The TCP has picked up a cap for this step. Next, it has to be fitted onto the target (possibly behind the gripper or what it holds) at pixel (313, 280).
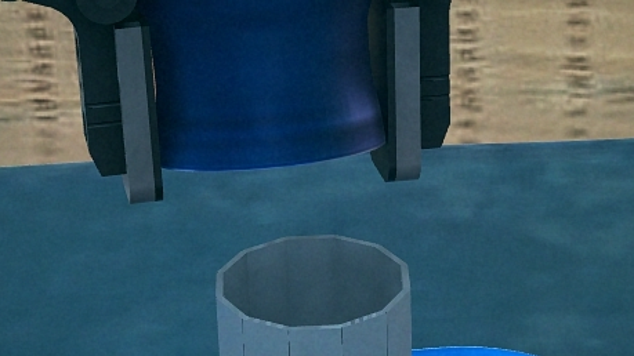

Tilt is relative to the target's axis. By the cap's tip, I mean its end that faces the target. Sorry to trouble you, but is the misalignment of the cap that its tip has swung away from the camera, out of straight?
No
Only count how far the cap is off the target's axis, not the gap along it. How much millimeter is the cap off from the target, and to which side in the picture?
7 mm to the left
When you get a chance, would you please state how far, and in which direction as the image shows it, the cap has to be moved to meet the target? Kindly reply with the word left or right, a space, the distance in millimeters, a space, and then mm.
right 7 mm
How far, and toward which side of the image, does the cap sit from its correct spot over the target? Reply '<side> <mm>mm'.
left 7mm
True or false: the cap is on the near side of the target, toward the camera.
False
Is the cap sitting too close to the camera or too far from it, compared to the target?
Too far
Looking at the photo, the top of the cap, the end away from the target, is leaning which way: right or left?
left
